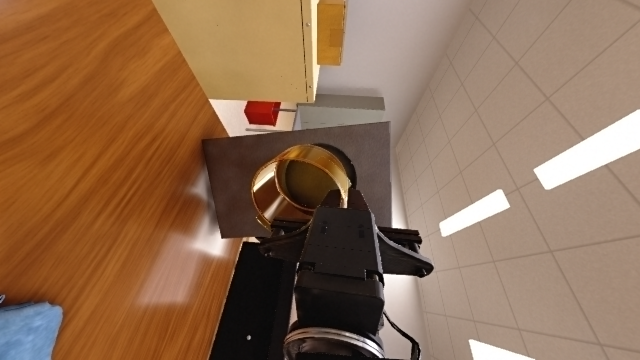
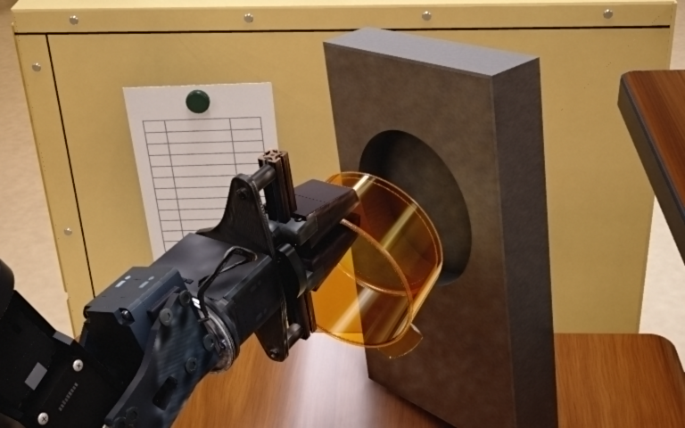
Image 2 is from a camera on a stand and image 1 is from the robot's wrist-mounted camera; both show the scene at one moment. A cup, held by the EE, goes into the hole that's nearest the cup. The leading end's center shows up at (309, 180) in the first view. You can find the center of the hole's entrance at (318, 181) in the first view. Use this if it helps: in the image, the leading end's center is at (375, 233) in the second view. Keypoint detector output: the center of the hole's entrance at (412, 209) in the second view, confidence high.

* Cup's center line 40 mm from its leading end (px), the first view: (297, 203)
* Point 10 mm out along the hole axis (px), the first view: (318, 183)
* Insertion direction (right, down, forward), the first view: [0.05, -0.19, 0.98]
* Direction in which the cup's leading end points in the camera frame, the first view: [0.22, -0.49, 0.85]
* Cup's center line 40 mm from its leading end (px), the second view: (336, 281)
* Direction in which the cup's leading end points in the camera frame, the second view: [0.51, -0.57, 0.64]
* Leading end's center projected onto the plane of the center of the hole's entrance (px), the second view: (405, 219)
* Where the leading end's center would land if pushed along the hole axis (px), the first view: (311, 177)

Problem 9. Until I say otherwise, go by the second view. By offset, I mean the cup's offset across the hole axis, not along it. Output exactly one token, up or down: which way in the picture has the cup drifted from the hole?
down

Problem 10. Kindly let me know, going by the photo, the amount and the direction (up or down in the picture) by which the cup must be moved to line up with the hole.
Up, 3.5 mm

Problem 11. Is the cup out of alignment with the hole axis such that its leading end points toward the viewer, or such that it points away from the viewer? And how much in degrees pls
Away, 10°

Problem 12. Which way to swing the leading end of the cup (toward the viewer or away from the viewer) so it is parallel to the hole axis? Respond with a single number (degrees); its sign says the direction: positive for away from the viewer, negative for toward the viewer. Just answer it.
-10

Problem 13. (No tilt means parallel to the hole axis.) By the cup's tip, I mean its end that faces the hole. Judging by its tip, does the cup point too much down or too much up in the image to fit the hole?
up

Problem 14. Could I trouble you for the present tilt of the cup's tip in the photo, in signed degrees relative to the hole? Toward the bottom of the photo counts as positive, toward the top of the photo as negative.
-19°

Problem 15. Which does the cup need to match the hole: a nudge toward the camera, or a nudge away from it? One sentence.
It needs a nudge toward the camera.

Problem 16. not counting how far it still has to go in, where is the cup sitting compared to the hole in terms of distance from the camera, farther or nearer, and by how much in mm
farther, 8.9 mm
